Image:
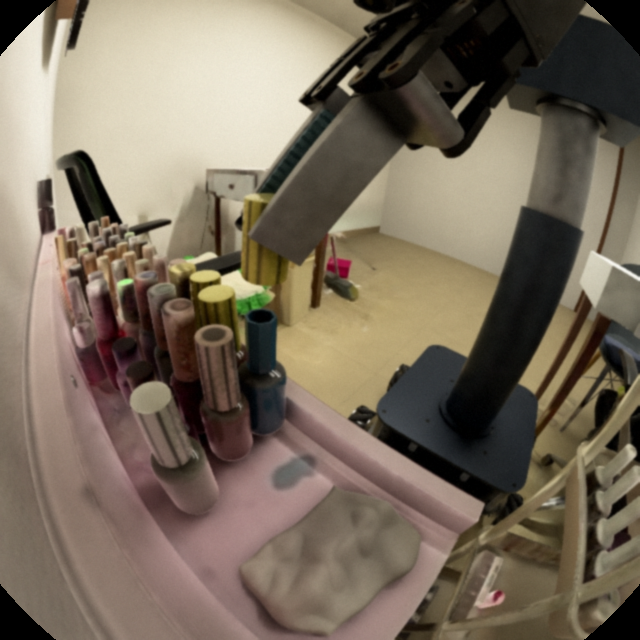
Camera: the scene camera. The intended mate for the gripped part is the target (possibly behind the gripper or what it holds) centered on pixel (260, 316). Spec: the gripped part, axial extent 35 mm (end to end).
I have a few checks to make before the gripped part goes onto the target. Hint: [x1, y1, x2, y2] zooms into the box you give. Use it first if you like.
[150, 140, 360, 350]
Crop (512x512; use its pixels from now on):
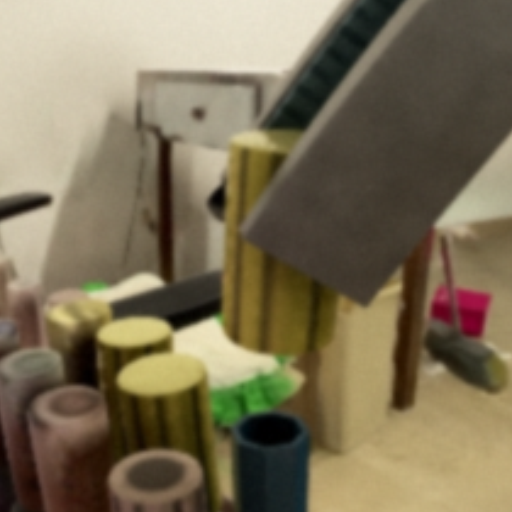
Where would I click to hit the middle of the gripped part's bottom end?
(279, 329)
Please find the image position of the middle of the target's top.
(270, 429)
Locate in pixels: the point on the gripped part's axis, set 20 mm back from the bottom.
(285, 225)
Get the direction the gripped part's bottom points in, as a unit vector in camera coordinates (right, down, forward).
[-0.14, 0.82, 0.56]
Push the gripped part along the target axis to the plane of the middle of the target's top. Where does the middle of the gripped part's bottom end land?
(277, 438)
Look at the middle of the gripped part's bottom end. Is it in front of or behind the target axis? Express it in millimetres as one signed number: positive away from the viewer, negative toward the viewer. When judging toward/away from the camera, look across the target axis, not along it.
-3.4
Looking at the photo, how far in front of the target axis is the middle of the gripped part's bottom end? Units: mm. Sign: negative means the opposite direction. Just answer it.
3.4
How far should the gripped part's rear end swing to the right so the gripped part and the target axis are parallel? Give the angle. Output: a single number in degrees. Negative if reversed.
-1
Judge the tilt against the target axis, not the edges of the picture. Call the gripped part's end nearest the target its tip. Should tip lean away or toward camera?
toward
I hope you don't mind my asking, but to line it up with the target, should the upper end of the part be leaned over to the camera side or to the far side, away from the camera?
Far side
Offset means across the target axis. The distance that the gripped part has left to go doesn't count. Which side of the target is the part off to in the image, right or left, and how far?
Right, 1.6 mm
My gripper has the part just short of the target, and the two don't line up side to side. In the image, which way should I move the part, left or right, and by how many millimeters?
Left, 1.6 mm
